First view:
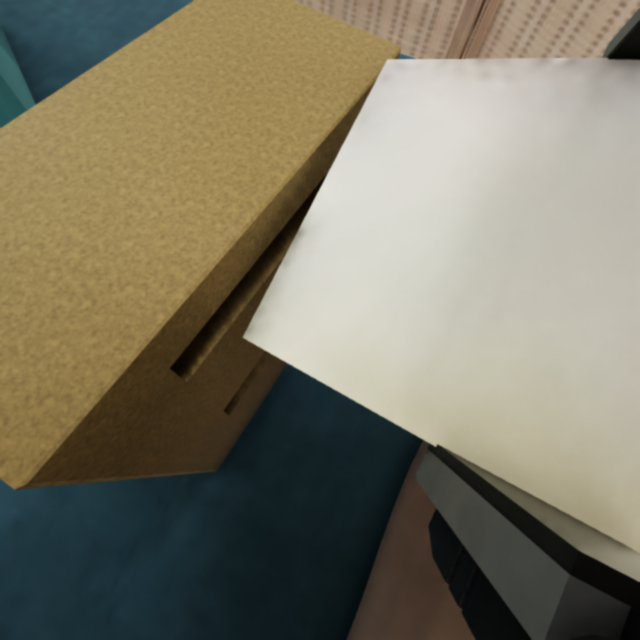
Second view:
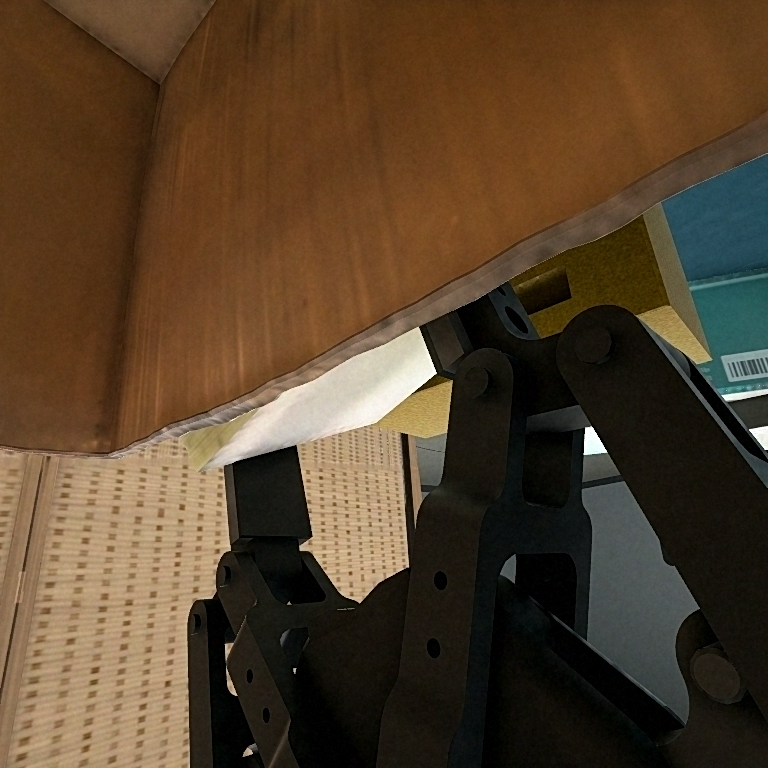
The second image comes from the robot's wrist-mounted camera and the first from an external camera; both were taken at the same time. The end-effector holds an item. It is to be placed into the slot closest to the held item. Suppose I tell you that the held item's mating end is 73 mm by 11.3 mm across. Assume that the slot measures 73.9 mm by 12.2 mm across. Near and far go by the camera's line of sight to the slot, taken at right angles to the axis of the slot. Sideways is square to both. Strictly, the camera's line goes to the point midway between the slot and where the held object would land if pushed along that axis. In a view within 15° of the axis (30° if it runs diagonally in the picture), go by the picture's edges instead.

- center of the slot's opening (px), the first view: [274, 254]
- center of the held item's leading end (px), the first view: [326, 206]
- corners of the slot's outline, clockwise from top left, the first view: [347, 148], [341, 181], [186, 382], [169, 368]
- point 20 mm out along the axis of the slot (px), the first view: [343, 291]
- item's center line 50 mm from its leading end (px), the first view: [573, 267]
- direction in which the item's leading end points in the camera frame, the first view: [-0.82, -0.36, 0.45]
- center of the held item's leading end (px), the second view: [432, 357]
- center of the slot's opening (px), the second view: [467, 323]
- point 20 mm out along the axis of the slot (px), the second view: [434, 304]
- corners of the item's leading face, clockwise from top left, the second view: [362, 399], [501, 276], [521, 304], [375, 423]
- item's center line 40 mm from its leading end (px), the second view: [361, 364]
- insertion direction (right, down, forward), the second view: [0.67, 0.22, 0.71]
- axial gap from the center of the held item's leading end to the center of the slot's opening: 7.3 mm
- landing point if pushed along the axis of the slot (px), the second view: [444, 362]
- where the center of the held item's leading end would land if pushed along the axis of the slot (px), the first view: [300, 192]

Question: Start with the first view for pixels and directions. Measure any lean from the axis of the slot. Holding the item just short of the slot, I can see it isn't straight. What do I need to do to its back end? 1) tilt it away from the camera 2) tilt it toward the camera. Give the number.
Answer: 1

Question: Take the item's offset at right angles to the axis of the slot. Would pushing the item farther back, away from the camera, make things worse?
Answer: No

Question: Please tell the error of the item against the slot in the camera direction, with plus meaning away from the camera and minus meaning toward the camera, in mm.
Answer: -2.9 mm

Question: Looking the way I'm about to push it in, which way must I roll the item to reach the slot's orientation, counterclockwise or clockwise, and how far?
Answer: Clockwise, 18°.

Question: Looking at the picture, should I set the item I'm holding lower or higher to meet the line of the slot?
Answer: lower

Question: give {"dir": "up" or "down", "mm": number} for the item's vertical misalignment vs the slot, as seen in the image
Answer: {"dir": "up", "mm": 16.0}

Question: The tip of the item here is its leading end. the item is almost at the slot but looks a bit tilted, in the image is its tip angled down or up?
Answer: its tip is angled down.

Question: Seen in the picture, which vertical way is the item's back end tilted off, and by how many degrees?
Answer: Up, 9°

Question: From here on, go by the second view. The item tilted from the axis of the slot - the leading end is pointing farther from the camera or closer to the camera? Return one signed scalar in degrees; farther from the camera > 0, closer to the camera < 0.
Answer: 15
